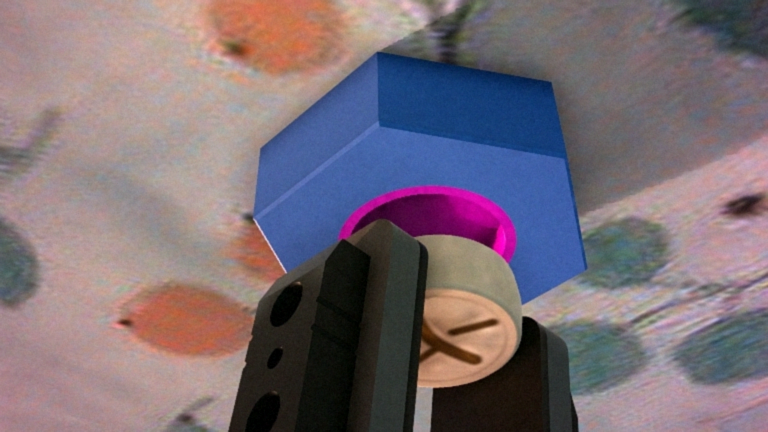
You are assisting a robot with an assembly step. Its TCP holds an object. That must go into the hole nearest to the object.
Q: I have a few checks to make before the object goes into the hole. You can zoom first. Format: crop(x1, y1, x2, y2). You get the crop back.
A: crop(250, 90, 560, 400)
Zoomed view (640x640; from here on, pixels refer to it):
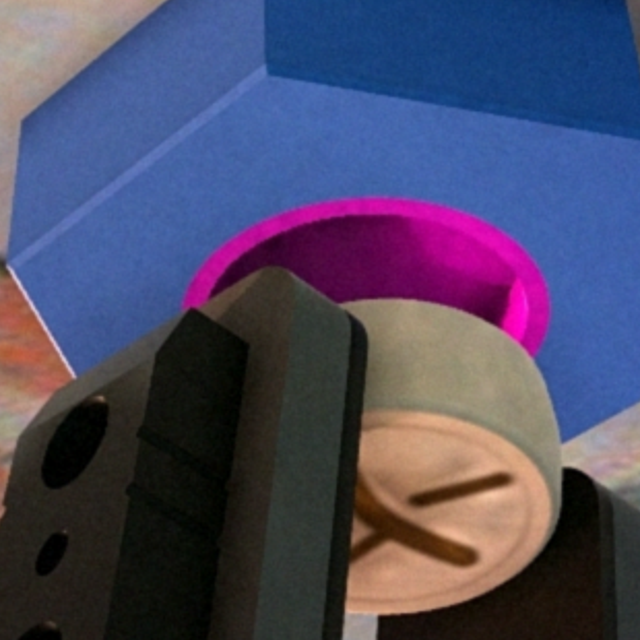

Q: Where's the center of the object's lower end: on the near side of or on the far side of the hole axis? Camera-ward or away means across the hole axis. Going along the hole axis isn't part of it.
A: Near side

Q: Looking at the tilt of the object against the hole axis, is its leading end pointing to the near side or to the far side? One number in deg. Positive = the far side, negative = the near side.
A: 4

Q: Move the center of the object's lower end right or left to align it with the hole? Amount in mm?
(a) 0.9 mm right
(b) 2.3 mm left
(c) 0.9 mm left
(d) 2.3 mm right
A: c
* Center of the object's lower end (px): (382, 409)
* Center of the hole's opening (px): (364, 324)
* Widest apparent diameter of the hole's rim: 324 px
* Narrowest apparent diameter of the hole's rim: 205 px
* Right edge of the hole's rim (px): (527, 314)
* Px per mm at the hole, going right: 12.3
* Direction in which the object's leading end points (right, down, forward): [0.00, -0.70, 0.71]

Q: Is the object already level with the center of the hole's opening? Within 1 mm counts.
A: No
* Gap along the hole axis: 13.2 mm
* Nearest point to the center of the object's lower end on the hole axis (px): (373, 457)
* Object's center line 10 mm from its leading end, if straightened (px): (389, 523)
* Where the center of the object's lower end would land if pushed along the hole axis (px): (373, 273)
